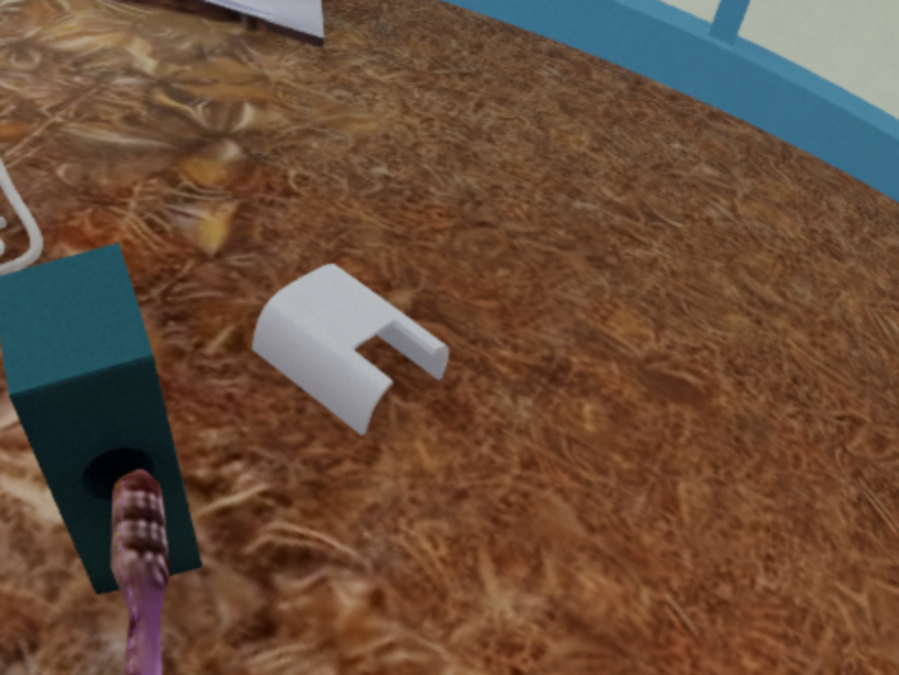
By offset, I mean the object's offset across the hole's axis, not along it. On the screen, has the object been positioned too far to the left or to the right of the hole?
It has been positioned too far to the right.
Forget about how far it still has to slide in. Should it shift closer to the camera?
No
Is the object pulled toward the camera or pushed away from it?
pulled
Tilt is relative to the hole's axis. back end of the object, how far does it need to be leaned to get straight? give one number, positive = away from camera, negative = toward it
+7°
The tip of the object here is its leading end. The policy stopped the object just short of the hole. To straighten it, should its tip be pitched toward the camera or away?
Its tip should be pitched toward the camera.
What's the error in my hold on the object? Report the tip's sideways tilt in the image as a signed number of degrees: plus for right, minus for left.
11°
